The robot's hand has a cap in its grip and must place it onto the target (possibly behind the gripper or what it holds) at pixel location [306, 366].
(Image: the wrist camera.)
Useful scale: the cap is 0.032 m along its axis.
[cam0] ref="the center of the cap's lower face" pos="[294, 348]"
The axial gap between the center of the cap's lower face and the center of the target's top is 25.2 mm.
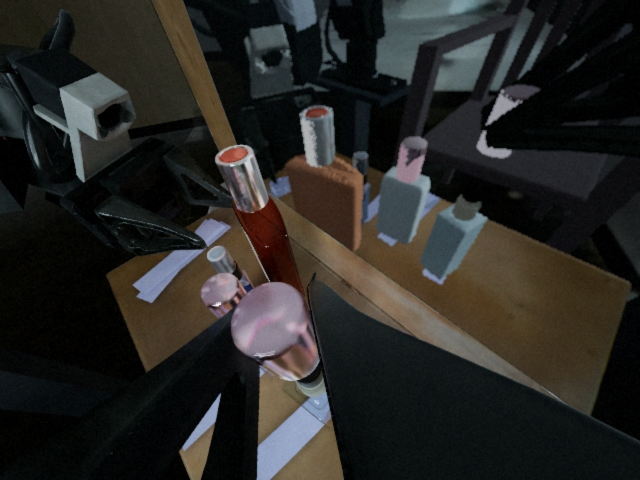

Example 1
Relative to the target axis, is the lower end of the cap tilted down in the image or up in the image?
Up
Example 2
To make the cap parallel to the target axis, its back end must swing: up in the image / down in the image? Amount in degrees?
Up, 2°
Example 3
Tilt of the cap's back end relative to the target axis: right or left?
Left
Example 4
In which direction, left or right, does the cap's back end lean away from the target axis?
Left
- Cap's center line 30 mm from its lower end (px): [267, 315]
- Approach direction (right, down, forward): [0.09, 0.64, 0.77]
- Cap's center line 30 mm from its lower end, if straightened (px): [273, 311]
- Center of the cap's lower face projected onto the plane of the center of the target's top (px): [304, 366]
